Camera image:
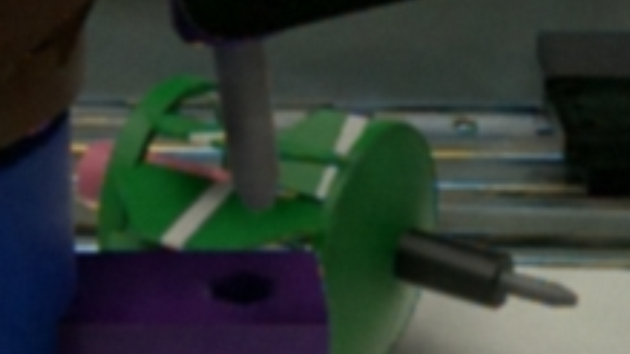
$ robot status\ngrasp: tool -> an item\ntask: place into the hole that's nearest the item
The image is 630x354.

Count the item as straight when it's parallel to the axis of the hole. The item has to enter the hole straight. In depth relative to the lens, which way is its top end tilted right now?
Toward the lens
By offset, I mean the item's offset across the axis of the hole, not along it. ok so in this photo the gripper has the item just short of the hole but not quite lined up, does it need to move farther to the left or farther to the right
farther to the left
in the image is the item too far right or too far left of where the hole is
too far right
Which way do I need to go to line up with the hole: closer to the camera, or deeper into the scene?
Deeper into the scene.
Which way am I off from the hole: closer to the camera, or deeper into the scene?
Closer to the camera.
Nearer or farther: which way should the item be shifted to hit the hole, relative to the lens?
Farther
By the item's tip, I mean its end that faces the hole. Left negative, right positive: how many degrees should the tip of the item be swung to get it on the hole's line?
-6.4°
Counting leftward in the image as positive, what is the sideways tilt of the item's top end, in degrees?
6.4°
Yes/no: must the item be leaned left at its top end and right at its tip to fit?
no
